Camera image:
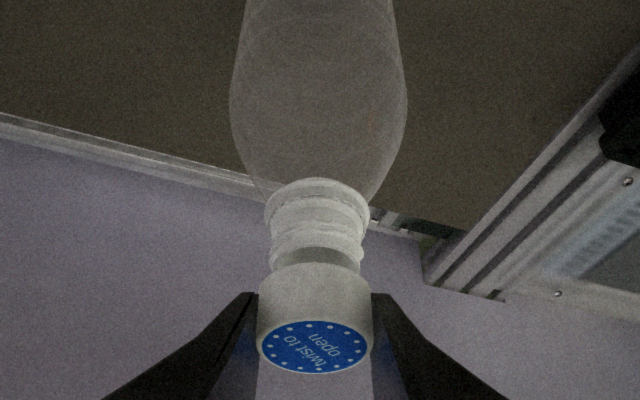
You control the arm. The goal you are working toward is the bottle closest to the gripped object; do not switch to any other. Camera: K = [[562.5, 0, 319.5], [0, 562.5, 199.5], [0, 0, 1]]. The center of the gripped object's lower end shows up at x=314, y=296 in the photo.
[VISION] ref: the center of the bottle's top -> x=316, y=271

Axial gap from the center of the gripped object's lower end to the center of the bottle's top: 10 mm
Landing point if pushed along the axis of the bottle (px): x=315, y=266
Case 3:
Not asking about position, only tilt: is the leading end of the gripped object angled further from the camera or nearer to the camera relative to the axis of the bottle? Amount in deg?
1° further
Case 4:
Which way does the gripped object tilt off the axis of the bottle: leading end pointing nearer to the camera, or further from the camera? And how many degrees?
1° further
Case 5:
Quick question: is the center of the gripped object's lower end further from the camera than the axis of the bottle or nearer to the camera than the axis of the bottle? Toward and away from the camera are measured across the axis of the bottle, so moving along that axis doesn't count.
Nearer
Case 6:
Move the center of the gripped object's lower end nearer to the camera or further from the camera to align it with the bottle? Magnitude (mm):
2 mm further
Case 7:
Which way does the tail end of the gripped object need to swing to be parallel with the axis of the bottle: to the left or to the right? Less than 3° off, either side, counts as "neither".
neither
